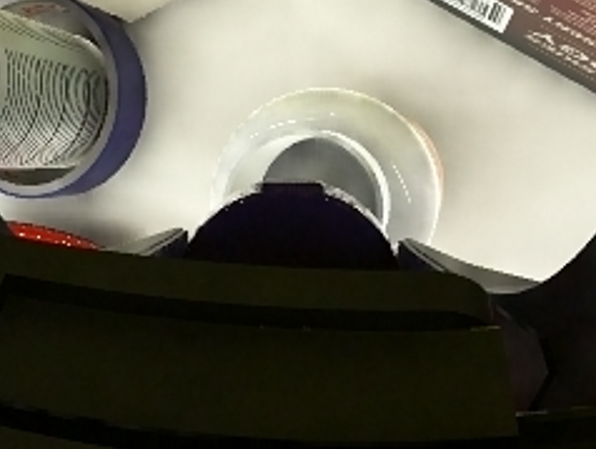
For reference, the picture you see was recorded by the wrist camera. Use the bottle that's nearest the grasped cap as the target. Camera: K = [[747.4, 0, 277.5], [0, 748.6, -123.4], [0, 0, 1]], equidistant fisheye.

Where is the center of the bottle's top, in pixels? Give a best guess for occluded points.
(301, 208)
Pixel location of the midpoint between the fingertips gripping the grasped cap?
(287, 250)
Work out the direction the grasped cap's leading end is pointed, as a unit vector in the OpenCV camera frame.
[0.03, 0.27, 0.96]
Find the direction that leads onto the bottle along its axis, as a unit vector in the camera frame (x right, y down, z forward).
[0.23, 0.34, 0.91]
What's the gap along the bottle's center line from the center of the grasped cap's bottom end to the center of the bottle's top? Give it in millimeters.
Hard to tell when looking along the axis: probably 9 to 28 mm. A side view would settle it.
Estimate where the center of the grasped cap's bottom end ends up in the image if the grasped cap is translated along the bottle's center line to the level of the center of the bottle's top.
(302, 270)
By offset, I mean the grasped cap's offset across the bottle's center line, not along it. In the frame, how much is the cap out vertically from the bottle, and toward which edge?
15.3 mm, toward the bottom edge
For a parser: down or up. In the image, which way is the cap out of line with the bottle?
down
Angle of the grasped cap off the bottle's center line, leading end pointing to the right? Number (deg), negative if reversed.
-12
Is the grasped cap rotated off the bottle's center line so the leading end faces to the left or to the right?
left
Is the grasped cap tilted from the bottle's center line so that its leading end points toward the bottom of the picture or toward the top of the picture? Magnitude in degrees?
5° up
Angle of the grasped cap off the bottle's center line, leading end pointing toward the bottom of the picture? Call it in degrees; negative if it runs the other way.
-5
